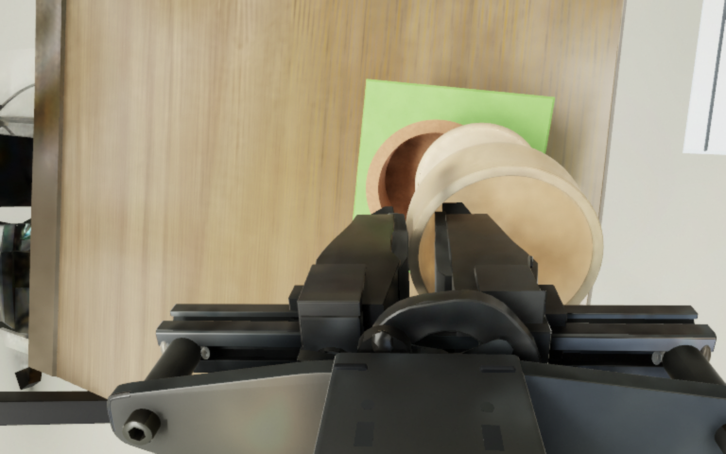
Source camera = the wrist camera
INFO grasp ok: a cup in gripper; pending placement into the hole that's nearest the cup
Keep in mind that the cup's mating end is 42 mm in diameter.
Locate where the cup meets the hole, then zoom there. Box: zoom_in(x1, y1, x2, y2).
zoom_in(340, 50, 680, 390)
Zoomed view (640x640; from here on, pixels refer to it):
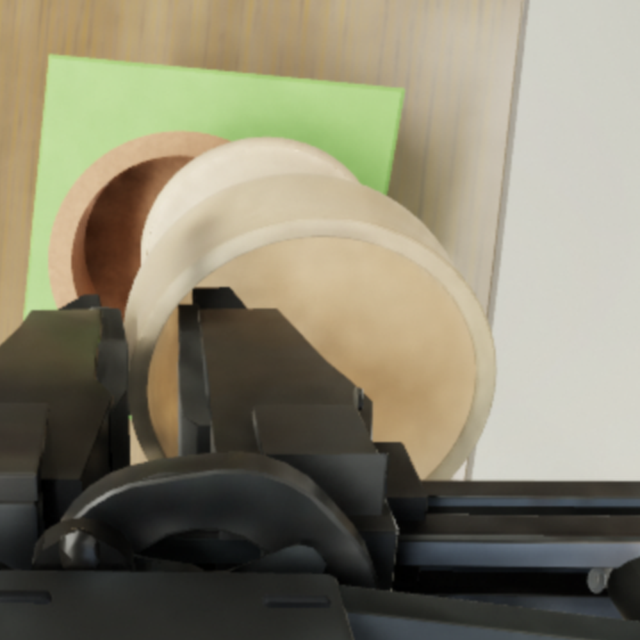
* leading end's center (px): (257, 252)
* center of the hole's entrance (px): (176, 263)
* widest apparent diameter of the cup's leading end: 239 px
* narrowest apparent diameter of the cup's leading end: 218 px
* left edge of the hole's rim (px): (71, 261)
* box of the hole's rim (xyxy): [71, 155, 283, 365]
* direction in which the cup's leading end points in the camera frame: [0.08, -0.40, 0.91]
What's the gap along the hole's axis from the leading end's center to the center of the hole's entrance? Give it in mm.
Unclear from nearly end-on: probably 11 to 33 mm. A side view would settle it.
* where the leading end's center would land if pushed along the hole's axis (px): (250, 238)
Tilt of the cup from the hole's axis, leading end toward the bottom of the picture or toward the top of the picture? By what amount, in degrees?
12° up
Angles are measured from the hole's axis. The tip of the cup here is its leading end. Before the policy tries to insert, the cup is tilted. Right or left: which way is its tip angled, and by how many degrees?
Left, 3 degrees
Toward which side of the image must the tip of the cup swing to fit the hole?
Right
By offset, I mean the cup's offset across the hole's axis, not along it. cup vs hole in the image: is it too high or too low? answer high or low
high
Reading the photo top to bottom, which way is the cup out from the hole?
Toward the top
